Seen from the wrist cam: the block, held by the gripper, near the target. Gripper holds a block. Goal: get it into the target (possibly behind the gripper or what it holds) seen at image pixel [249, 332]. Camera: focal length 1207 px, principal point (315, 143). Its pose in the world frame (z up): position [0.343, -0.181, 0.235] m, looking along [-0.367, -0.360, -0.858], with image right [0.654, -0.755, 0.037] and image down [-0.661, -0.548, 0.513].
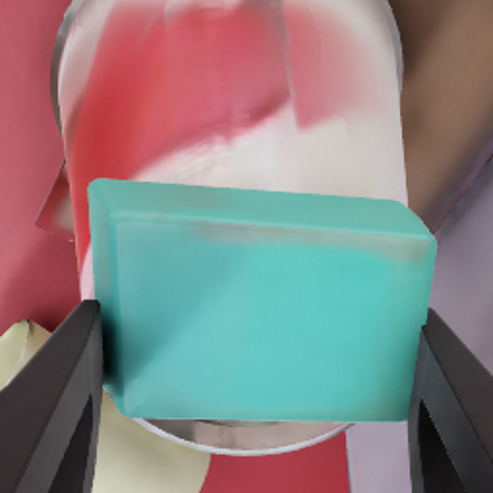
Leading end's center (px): (248, 288)
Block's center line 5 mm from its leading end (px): (248, 310)
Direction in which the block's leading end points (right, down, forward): [-0.05, -0.55, 0.83]
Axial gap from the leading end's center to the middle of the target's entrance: 4 mm
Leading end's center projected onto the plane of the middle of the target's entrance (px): (248, 273)
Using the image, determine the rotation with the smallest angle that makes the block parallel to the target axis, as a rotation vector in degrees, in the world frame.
[-2, 2, 0]
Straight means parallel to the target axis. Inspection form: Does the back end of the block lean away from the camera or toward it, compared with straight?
The back end leans 2.6° away from the camera.
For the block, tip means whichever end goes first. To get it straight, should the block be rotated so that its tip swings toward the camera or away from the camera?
Away from the camera
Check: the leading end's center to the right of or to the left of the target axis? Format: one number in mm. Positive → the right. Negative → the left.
0
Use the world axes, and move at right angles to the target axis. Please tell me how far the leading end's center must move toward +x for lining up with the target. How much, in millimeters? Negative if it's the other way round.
-9
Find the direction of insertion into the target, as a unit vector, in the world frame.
[0.00, 0.00, -1.00]
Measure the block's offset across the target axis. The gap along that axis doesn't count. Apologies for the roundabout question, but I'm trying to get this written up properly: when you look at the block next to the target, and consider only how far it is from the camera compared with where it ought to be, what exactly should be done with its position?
Move it farther from the camera
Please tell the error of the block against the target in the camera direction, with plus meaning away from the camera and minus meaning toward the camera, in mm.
-12 mm
